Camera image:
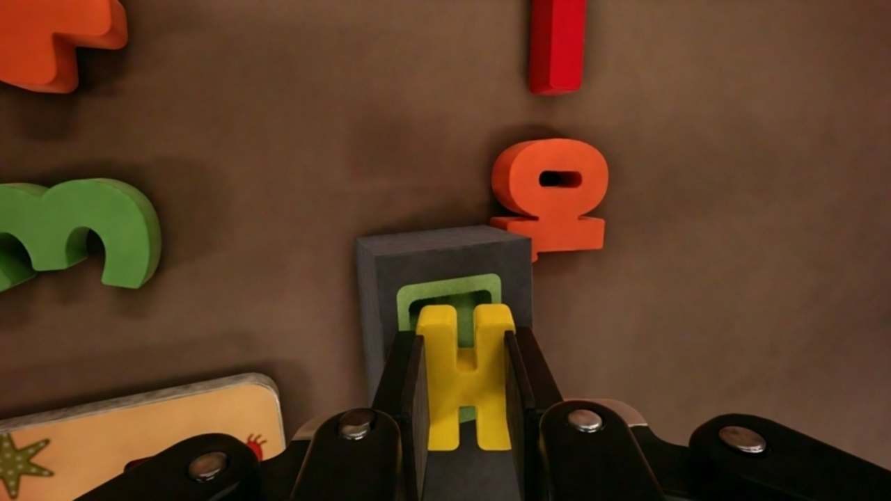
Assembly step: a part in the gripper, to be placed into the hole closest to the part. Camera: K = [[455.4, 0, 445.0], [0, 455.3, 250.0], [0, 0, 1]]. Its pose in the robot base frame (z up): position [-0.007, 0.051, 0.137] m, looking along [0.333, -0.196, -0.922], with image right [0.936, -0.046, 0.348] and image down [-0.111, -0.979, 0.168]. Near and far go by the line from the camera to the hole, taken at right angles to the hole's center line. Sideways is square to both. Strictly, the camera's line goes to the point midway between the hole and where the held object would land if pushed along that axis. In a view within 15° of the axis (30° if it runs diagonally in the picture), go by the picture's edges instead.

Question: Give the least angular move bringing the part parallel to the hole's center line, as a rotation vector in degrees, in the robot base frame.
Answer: [-1, 22, 0]
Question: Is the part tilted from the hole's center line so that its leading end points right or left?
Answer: right
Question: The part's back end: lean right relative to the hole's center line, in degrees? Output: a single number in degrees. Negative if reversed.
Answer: -18
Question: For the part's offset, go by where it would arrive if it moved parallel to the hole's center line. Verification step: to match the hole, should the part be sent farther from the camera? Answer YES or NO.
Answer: NO
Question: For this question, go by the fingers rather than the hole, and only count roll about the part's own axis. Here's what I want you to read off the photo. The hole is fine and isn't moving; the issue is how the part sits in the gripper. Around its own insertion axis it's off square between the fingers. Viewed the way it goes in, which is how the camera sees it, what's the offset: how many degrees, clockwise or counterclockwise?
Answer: 2 degrees clockwise
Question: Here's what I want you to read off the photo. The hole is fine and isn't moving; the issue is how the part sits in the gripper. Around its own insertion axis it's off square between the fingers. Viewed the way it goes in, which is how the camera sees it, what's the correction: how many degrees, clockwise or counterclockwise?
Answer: 2 degrees counterclockwise
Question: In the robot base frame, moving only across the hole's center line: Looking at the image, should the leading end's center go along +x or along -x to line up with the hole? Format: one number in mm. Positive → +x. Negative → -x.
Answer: -1.1
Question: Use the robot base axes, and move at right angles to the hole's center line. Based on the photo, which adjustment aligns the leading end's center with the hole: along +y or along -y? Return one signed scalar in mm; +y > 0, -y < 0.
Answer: 0.5
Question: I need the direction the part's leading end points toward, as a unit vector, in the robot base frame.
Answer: [0.38, 0.02, -0.92]
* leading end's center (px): [466, 363]
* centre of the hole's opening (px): [453, 354]
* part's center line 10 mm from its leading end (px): [466, 383]
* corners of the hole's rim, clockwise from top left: [408, 301], [491, 288], [494, 401], [415, 420]
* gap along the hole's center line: 5.9 mm
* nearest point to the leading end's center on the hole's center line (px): [462, 362]
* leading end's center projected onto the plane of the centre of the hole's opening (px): [457, 355]
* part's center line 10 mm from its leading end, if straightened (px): [483, 380]
